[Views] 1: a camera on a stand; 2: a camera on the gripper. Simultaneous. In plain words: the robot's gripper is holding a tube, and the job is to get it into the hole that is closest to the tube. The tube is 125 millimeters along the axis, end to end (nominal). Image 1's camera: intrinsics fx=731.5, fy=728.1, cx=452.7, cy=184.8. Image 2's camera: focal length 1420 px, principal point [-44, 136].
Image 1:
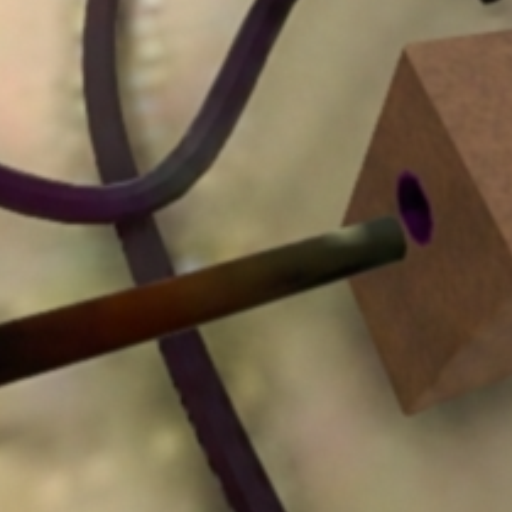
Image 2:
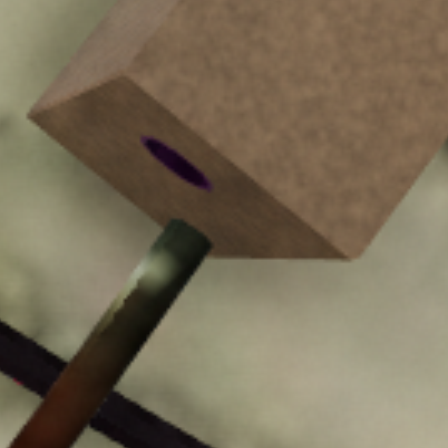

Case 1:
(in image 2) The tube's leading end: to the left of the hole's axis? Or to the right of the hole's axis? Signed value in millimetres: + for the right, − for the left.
6
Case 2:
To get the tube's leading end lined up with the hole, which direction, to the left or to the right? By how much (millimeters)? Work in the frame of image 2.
6 mm left
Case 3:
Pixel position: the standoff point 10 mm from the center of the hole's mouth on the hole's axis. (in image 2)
[119, 237]
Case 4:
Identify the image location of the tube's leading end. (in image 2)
[193, 231]
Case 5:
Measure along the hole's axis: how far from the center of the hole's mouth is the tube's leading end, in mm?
5 mm
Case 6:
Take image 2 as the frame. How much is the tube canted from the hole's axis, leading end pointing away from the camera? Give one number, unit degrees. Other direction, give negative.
0
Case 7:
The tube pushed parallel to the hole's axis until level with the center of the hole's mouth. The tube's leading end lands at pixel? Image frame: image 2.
[224, 190]
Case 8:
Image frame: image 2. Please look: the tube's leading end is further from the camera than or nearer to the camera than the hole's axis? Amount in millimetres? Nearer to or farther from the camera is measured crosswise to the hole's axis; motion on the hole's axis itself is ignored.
3 mm nearer
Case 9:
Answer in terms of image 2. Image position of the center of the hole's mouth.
[176, 163]
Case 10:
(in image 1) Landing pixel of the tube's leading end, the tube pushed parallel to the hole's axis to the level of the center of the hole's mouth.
[440, 225]
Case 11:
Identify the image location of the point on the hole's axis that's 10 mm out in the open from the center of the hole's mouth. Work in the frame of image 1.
[334, 228]
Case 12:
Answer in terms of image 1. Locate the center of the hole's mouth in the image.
[413, 208]
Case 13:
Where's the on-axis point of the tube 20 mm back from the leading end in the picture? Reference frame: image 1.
[206, 288]
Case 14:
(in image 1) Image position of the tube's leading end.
[397, 237]
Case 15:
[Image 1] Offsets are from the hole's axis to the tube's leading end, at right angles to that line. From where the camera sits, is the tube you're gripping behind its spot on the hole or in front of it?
In front
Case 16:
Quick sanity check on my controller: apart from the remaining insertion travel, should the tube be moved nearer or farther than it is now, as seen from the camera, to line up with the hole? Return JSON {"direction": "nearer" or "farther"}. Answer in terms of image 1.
{"direction": "farther"}
